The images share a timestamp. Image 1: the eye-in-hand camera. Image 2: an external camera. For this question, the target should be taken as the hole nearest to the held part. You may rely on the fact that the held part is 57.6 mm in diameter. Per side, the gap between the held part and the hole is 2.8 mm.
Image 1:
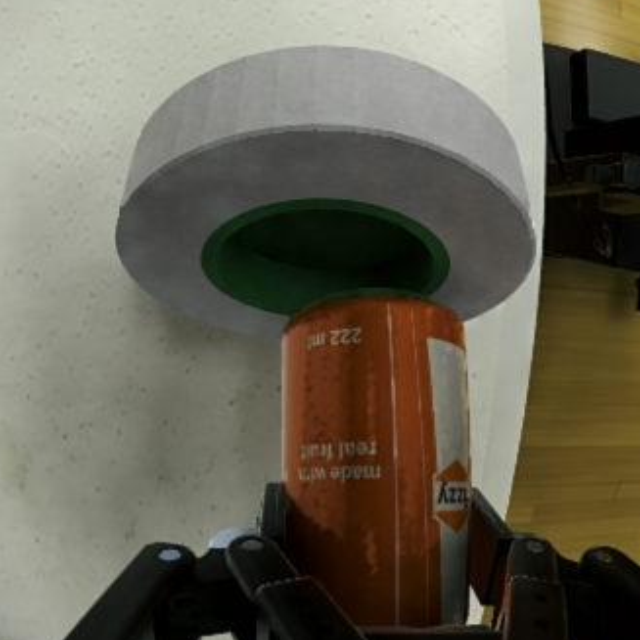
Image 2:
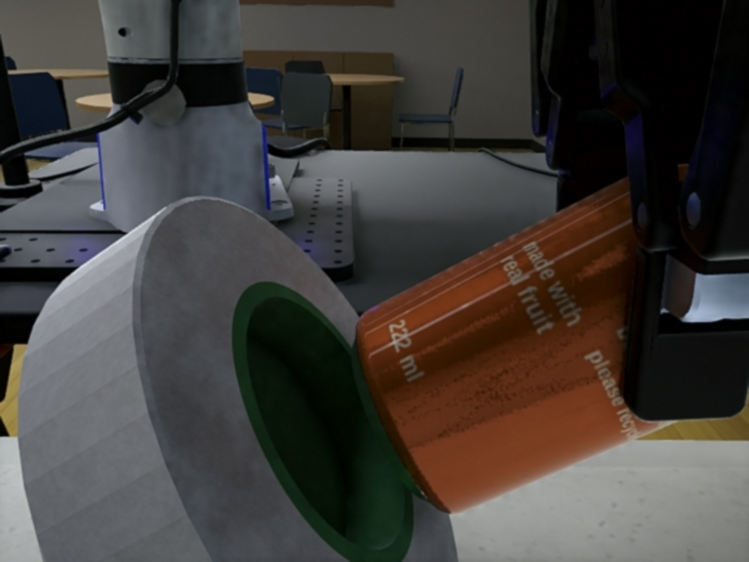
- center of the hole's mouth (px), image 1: x=325, y=271
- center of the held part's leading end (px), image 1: x=373, y=314
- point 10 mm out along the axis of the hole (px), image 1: x=324, y=301
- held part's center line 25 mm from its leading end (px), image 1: x=375, y=390
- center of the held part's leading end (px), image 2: x=393, y=416
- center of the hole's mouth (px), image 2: x=333, y=413
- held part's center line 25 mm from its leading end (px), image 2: x=477, y=377
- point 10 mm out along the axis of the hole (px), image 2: x=368, y=394
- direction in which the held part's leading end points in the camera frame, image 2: [-0.87, 0.45, 0.19]
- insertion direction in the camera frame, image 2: [-0.83, 0.49, 0.24]
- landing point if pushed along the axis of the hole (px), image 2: x=378, y=424
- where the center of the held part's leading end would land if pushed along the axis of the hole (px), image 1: x=373, y=300

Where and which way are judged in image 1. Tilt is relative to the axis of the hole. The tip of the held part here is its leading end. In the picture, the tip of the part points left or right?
left

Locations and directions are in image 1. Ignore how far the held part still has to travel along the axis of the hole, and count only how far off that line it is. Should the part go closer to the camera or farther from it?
Closer

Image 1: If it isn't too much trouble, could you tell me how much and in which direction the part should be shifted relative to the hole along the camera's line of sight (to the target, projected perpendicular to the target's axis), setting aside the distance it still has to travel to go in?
19.8 mm toward the camera

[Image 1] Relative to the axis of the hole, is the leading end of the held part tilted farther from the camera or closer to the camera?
closer

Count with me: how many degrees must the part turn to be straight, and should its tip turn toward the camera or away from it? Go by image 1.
4.0 degrees, away from the camera.
